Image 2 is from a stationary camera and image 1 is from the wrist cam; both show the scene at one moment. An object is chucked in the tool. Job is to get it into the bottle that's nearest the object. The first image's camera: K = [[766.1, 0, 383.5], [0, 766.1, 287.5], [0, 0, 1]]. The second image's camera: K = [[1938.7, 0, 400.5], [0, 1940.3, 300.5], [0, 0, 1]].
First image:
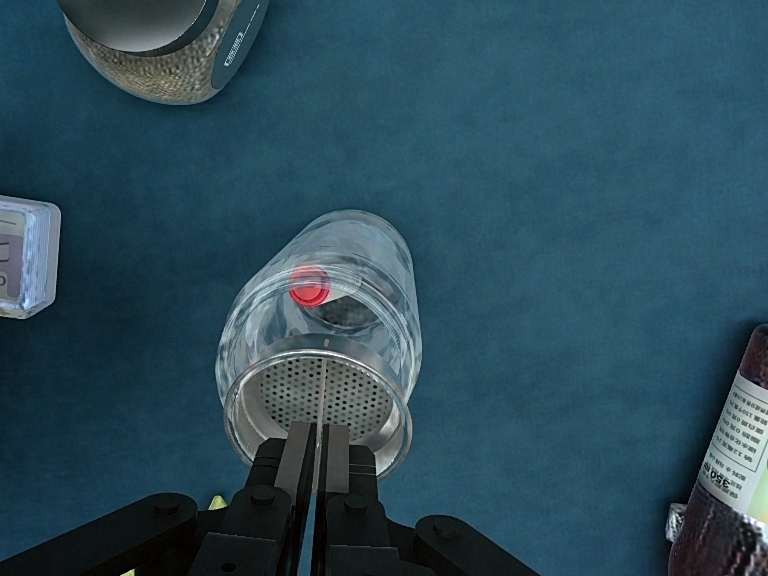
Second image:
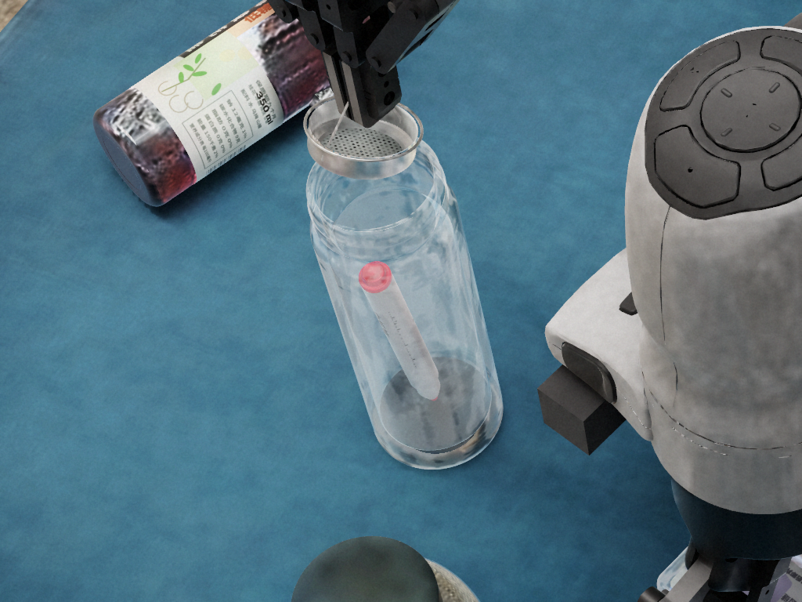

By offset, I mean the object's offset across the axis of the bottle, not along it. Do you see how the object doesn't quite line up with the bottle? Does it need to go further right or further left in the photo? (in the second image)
It needs to go further right.

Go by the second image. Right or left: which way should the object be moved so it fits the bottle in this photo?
right

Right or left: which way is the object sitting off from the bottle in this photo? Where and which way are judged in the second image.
left

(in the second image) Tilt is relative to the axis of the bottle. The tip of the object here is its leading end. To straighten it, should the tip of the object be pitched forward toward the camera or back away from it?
The tip should be pitched back away from the camera.

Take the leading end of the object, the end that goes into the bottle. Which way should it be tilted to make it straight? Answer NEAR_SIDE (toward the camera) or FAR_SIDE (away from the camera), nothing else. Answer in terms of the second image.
FAR_SIDE

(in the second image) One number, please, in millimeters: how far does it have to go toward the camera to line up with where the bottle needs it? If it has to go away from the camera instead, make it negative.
+4.6 mm

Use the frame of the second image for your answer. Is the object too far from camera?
Yes

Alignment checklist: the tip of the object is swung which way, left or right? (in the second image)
left

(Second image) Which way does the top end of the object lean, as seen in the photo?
Right
